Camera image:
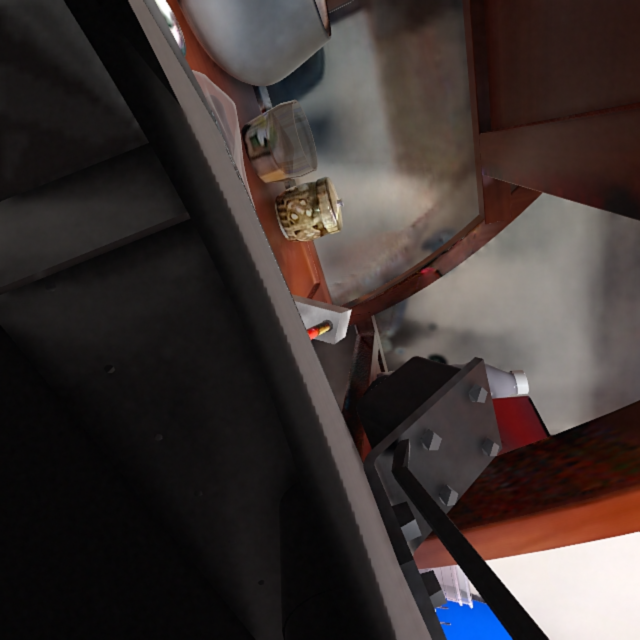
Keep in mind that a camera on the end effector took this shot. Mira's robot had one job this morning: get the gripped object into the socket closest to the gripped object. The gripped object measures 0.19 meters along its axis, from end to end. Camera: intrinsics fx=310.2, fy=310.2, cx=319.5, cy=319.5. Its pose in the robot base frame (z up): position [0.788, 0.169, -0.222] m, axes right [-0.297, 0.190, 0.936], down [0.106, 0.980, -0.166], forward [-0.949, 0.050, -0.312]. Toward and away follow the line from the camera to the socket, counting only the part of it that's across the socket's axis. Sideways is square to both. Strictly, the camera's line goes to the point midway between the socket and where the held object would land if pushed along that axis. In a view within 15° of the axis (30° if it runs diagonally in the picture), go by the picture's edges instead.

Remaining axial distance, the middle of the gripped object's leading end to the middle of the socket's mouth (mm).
Can't tell exactly from this far: probably 9 to 34 mm. A closer look would settle it.

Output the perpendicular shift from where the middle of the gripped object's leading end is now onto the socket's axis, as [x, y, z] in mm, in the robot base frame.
[0.0, 1.3, -4.1]

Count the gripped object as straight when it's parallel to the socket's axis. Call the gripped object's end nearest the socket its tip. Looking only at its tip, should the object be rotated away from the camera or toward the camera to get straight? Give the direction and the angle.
Away from the camera, 8.8°

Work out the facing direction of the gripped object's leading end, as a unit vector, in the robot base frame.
[-0.99, -0.06, 0.14]

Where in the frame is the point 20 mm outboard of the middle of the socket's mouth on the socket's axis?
[319, 329]

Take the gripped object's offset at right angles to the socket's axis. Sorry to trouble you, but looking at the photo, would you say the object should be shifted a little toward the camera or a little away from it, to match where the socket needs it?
away

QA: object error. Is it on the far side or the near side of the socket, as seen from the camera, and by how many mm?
Near side, 4.3 mm

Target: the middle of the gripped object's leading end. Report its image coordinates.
[326, 325]

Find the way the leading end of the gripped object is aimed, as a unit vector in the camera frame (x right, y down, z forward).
[0.42, -0.19, 0.89]

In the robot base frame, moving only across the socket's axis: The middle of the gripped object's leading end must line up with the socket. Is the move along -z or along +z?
-z

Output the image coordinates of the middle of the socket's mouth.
[327, 325]

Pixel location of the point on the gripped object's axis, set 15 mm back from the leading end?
[317, 330]

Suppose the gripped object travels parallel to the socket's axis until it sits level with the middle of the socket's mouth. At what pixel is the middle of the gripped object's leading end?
[331, 323]

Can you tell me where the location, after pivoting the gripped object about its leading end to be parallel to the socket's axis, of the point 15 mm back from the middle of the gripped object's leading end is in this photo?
[319, 328]

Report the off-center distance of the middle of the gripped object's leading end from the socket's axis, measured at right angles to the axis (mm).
4.3
